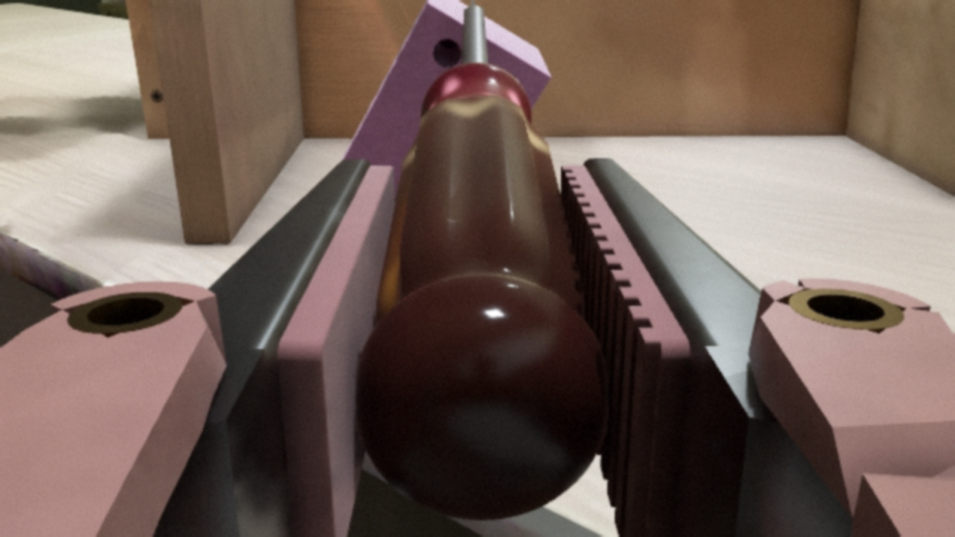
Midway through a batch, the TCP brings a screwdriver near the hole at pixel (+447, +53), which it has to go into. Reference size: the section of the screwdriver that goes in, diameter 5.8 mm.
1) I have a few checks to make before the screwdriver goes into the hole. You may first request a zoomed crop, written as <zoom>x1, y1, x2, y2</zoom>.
<zoom>400, 0, 550, 150</zoom>
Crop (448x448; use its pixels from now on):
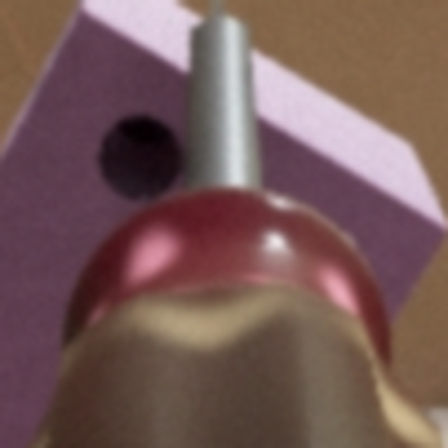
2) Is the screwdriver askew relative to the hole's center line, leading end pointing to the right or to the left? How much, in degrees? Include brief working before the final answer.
Leading end at (219, 27)
50 mm back along its center line: (221, 145)
If it were straight, that would be at (223, 101)
The difference has a component of 1.7 px to the left
At about 12.57 px/mm, that's 1.7 / 12.57 = 0.1 mm
Its back end leans asin(0.1 / 50) = 0° that way
Answer: 0°
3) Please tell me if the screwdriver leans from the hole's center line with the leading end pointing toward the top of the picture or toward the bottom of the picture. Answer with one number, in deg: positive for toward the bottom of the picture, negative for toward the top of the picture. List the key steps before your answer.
Leading end at (219, 27)
50 mm back along its center line: (221, 145)
If it were straight, that would be at (223, 101)
The difference has a component of 44.4 px toward the bottom of the picture
At about 12.89 px/mm, that's 44.4 / 12.89 = 3.4 mm
Its back end leans asin(3.4 / 50) = 4° that way, so its leading end points toward the top of the picture
Answer: -4
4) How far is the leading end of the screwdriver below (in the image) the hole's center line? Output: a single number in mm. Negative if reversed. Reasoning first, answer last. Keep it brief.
Leading end at (219, 27), hole at (140, 159)
Gap along the axis ≈ 15.5 mm
Pushed straight in, it lands at (218, 9)
Its miss has a component of 149.4 px toward the top of the picture
Scale that way ≈ 9.85 px/mm
Offset = 149.4 / 9.85 = 15.2 mm
Answer: -15.2
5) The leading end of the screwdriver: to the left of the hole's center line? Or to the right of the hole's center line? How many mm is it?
Right, 8.3 mm
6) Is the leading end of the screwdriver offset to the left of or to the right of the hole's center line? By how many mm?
Right, 8.3 mm
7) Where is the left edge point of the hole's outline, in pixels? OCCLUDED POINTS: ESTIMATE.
(98, 159)
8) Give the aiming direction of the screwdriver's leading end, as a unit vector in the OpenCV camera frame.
[-0.01, -0.47, 0.88]
